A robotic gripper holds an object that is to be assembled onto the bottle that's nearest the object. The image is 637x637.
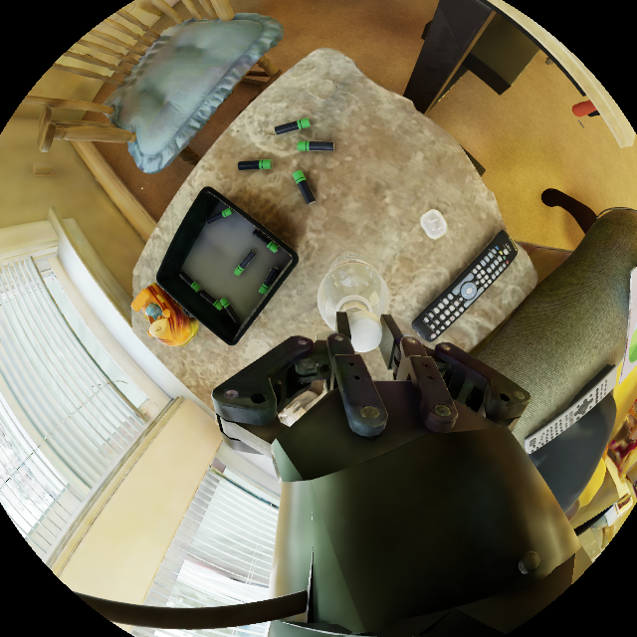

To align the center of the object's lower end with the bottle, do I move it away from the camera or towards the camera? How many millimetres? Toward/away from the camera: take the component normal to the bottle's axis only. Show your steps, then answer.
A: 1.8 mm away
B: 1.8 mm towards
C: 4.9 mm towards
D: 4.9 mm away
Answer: Leading end at (361, 328), bottle at (354, 319)
Gap along the axis ≈ 5.2 mm
Pushed straight on, it lands at (361, 325)
Its miss has a component of 6.6 px away from the camera
Scale that way ≈ 1.34 px/mm
Offset = 6.6 / 1.34 = 4.9 mm
Answer: C

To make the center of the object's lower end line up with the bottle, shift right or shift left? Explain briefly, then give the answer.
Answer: Leading end at (361, 328), bottle at (354, 319)
Gap along the axis ≈ 5.2 mm
Pushed straight on, it lands at (361, 325)
Its miss has a component of 6.7 px right
Scale that way ≈ 1.42 px/mm
Offset = 6.7 / 1.42 = 4.7 mm
Answer: Left

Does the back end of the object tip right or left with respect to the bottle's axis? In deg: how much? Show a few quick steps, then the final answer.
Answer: Leading end at (361, 328)
10 mm back along its center line: (364, 335)
If it were straight, that would be at (362, 334)
The difference has a component of 1.3 px right
At about 1.54 px/mm, that's 1.3 / 1.54 = 0.8 mm
Its back end leans asin(0.8 / 10) = 5° that way, so its leading end points left
Answer: Right, 5°

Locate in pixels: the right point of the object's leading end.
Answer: (381, 326)

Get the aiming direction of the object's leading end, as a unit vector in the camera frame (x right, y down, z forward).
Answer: [0.02, -0.39, 0.92]

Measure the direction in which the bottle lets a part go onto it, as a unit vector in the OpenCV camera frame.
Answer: [0.12, -0.34, 0.93]

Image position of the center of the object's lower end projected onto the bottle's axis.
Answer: (354, 322)
